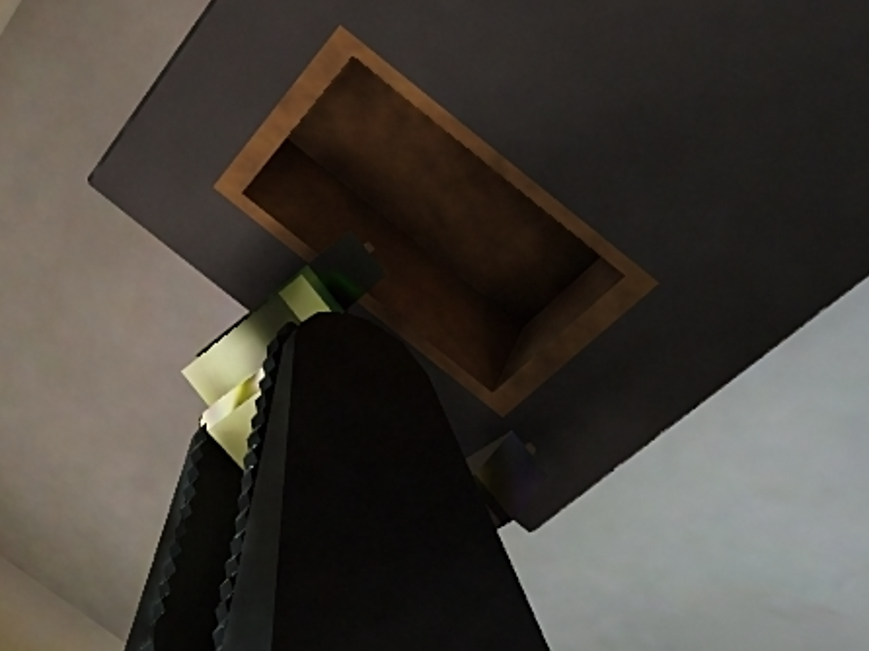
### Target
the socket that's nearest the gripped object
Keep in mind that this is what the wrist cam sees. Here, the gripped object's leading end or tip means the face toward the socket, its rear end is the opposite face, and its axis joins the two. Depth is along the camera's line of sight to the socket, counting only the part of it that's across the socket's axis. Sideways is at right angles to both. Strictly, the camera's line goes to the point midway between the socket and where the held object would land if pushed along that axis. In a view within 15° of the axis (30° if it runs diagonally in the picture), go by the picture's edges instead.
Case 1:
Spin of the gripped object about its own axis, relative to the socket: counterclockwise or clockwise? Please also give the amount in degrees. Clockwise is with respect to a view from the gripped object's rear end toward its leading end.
clockwise, 7 degrees

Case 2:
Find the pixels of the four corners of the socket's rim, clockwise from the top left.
[352, 55], [625, 275], [492, 393], [241, 193]

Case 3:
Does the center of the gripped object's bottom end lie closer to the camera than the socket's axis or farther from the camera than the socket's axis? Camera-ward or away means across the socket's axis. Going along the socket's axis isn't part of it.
farther

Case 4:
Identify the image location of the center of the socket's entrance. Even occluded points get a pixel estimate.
[426, 232]

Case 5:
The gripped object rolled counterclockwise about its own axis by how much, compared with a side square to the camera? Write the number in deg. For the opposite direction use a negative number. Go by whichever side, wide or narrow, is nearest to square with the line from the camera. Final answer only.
-8

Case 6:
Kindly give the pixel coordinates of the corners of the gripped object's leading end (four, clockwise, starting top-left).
[279, 312], [368, 241], [536, 450], [437, 508]

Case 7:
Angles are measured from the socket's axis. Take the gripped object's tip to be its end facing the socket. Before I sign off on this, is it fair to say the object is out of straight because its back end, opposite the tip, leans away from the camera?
No

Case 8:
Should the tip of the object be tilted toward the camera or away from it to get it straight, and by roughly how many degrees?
Toward the camera, 3°

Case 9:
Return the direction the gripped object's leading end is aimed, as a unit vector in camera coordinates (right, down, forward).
[0.51, -0.39, 0.77]

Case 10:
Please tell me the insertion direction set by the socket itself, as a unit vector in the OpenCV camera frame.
[0.36, -0.53, 0.76]

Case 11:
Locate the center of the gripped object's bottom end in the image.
[403, 378]

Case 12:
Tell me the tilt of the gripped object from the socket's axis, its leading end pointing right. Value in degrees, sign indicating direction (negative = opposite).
11

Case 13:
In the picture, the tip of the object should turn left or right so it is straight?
left

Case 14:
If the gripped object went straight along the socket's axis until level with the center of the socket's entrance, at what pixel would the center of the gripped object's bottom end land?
[413, 361]
